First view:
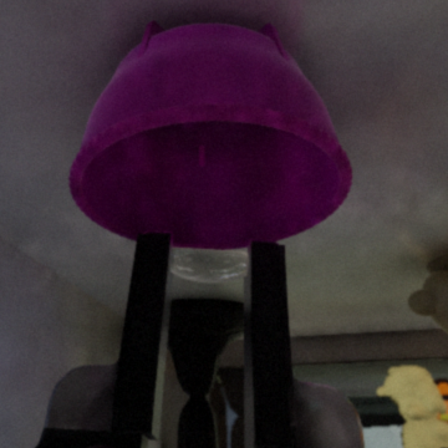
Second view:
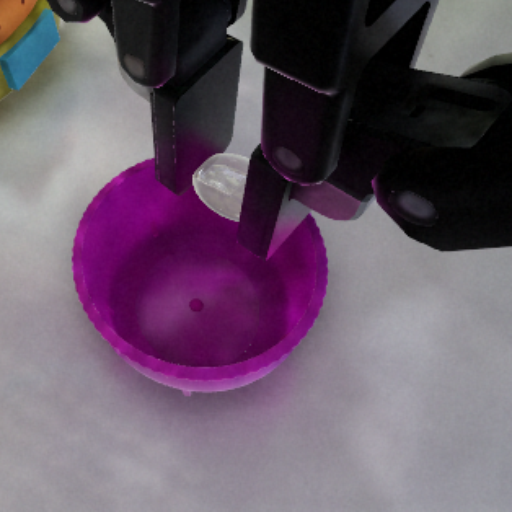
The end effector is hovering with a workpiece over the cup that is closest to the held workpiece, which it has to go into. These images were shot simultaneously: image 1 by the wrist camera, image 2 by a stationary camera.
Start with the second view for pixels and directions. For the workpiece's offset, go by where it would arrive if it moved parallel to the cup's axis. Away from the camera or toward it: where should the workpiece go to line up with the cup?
Toward it
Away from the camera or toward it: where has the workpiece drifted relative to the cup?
Away from it
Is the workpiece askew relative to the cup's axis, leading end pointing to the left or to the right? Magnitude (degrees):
16° left
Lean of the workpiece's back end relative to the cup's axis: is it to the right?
Yes
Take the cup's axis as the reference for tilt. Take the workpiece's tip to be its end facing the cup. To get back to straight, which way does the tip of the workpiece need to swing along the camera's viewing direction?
Away from the camera
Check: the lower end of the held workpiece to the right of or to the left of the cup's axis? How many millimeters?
9.4 mm right
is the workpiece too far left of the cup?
no
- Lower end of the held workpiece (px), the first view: (208, 249)
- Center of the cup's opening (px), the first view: (209, 199)
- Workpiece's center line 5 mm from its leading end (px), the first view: (207, 271)
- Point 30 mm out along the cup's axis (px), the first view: (214, 353)
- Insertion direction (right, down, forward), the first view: [0.00, -0.81, 0.59]
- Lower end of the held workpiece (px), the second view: (233, 194)
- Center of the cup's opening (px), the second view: (193, 248)
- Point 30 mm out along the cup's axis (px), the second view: (189, 174)
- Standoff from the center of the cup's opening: 5.0 mm
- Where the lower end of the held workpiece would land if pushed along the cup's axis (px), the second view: (233, 205)
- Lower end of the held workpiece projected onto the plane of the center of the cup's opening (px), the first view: (208, 229)
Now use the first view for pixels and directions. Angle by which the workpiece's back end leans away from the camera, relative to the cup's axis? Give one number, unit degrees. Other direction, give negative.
22
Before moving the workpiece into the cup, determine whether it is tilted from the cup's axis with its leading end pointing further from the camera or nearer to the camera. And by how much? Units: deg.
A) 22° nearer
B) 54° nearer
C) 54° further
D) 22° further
A
